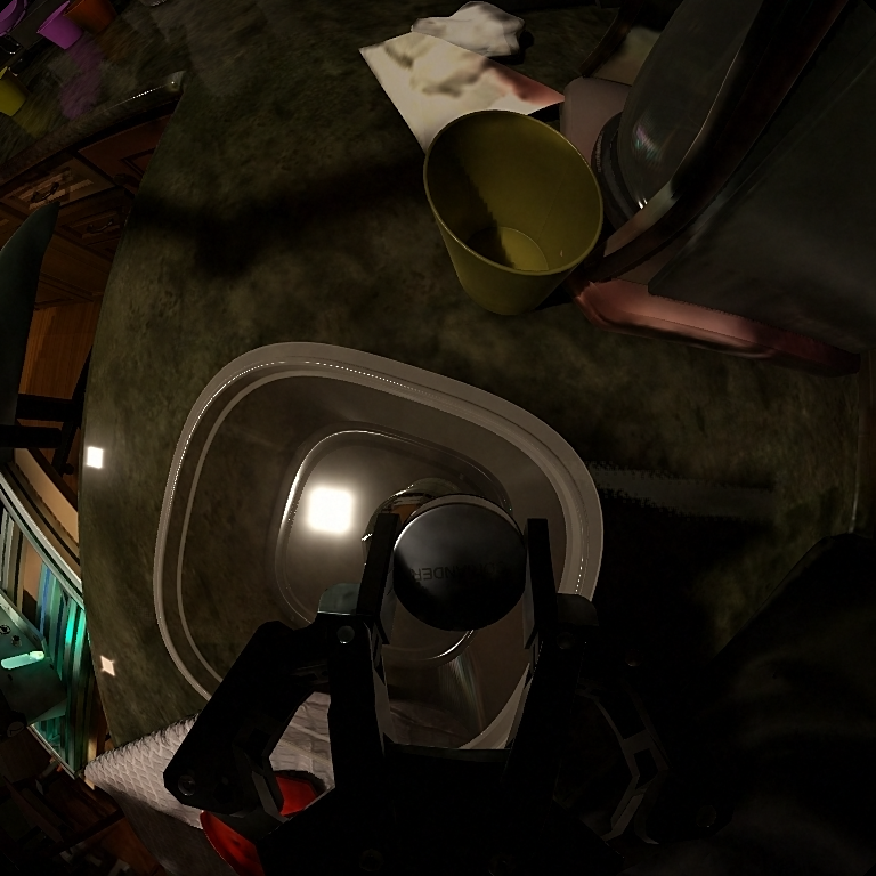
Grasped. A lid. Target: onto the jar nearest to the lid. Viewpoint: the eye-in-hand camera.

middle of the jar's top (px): (411, 550)
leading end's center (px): (459, 556)
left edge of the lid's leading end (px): (394, 555)
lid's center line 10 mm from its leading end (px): (458, 566)
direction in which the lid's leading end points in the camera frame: [0.09, -0.03, 1.00]
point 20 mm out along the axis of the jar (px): (402, 565)
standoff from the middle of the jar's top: 8 mm
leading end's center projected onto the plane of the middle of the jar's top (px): (460, 551)
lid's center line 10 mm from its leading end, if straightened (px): (458, 564)
